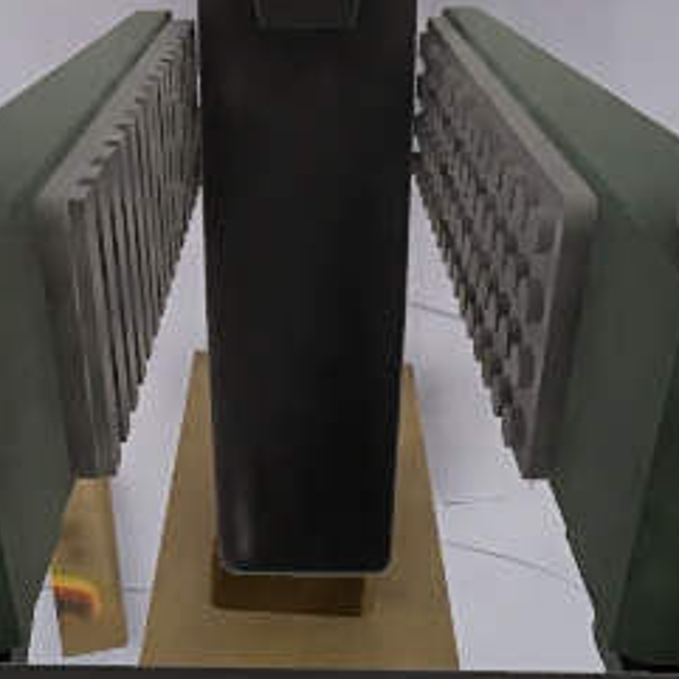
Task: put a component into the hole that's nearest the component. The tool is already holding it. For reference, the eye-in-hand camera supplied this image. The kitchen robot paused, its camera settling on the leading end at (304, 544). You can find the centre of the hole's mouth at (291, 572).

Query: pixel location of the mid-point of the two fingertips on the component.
(306, 105)
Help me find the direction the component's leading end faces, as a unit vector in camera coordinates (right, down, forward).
[0.02, 0.89, 0.45]
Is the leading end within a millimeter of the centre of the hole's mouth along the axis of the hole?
No
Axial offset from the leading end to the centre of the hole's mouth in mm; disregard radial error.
9.5 mm
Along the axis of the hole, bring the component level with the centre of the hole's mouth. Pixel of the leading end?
(301, 580)
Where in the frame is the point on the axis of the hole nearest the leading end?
(294, 536)
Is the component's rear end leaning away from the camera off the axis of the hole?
Yes
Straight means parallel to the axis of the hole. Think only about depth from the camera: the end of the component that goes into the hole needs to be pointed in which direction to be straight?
Away from the camera
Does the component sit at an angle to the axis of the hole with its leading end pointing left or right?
Right
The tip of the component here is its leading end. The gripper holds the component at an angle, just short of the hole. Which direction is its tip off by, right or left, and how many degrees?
Right, 4 degrees
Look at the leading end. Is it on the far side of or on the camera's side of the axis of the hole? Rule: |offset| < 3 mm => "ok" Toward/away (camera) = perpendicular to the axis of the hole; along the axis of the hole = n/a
ok
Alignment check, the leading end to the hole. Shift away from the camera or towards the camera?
Away
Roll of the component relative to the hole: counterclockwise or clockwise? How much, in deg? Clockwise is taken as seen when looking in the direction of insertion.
0°
